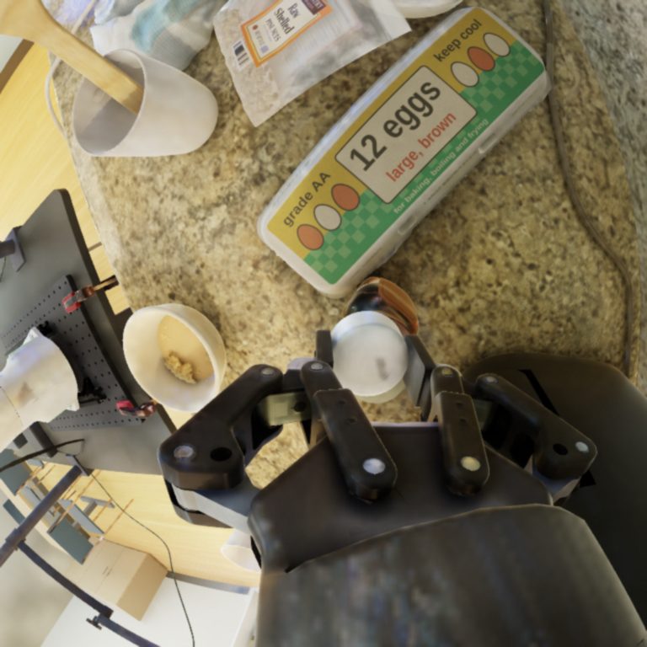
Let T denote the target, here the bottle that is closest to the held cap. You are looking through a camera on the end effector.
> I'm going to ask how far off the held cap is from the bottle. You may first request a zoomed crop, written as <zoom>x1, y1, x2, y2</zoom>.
<zoom>280, 250, 510, 480</zoom>
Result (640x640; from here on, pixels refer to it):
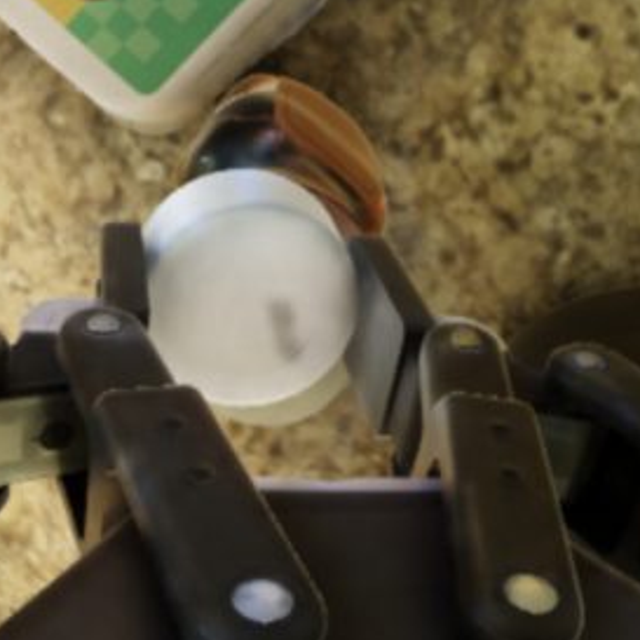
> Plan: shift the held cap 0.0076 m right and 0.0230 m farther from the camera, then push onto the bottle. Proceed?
Not yet. Swing the held cap's back end 10° left and 7° farther from the camera, pivoting on its leading end. Then make that move, and slide it straight on.
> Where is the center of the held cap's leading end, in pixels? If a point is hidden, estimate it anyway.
(238, 271)
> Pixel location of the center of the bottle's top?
(265, 358)
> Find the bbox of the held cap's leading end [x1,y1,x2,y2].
[132, 168, 342, 366]
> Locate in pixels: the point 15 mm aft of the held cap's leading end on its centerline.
(248, 301)
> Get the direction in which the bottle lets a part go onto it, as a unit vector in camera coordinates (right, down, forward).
[0.19, -0.39, 0.90]
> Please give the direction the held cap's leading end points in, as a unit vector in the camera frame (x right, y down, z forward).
[0.00, -0.29, 0.96]
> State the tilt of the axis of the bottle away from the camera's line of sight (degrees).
32°
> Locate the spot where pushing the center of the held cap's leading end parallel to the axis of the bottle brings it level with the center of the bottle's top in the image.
(241, 257)
